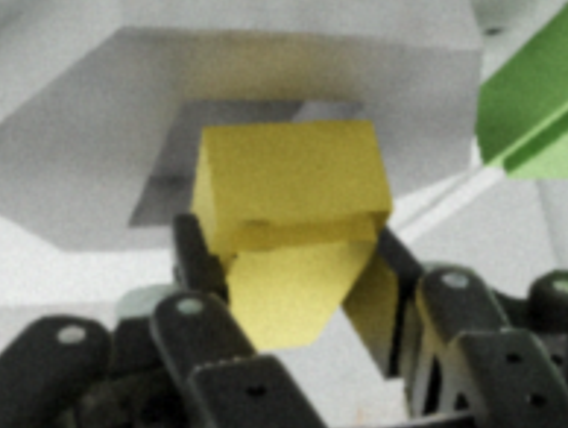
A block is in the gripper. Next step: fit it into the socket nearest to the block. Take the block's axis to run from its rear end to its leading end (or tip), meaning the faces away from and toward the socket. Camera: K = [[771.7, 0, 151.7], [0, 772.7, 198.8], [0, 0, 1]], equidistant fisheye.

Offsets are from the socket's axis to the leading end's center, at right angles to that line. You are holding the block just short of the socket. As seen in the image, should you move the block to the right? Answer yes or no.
No
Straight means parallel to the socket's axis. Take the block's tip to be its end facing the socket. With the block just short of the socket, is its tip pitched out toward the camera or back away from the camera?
Back away from the camera
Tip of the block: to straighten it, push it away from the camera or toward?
Toward
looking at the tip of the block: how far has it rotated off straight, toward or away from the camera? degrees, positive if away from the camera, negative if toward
+8°
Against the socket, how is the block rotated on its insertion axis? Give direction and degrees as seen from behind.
Anticlockwise 8°
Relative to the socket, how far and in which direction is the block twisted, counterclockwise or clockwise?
It's twisted 8° counterclockwise.
